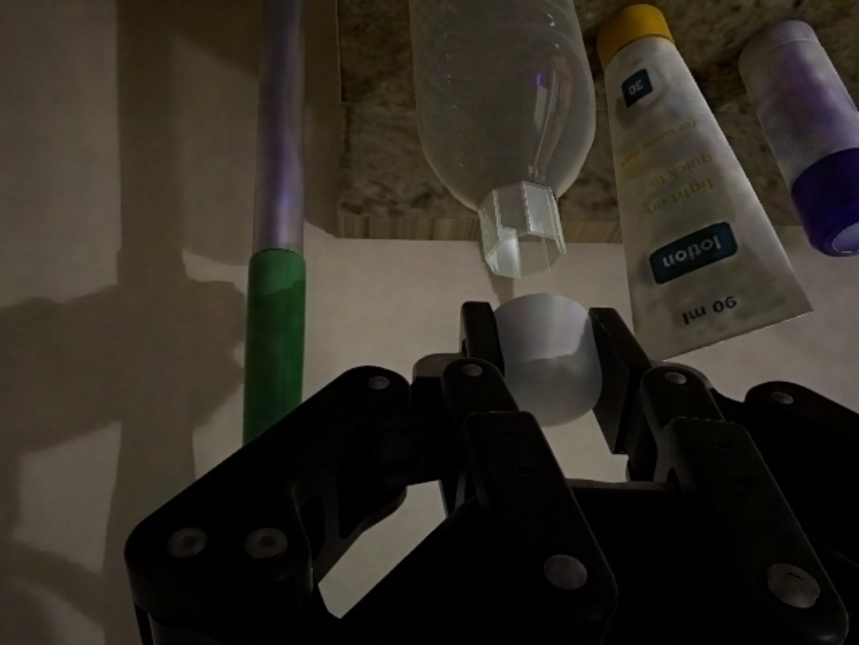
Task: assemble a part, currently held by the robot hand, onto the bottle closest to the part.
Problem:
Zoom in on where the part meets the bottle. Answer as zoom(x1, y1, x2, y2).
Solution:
zoom(420, 210, 690, 480)
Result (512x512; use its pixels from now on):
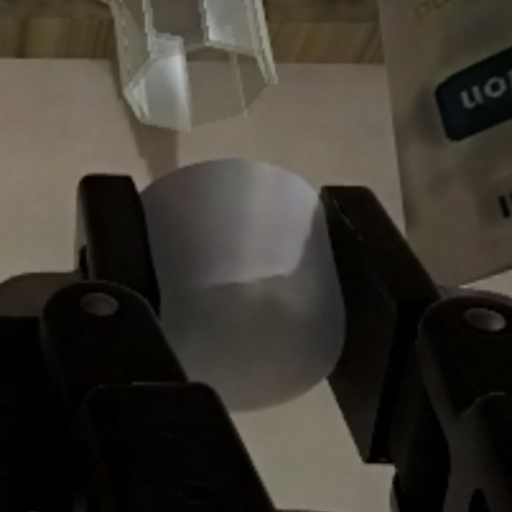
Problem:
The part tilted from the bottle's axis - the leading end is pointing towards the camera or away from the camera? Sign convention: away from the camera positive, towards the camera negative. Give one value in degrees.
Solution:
14.8
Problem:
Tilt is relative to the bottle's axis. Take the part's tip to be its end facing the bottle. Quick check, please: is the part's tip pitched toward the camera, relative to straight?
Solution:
No
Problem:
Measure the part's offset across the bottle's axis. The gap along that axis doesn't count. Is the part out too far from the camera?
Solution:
No
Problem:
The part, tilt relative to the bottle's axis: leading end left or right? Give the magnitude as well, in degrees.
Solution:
0.1° right
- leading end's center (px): [222, 233]
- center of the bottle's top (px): [199, 88]
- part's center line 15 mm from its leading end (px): [234, 316]
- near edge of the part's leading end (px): [210, 157]
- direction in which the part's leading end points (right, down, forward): [0.01, -0.70, 0.71]
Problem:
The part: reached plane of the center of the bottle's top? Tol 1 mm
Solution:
no
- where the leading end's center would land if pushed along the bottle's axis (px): [199, 81]
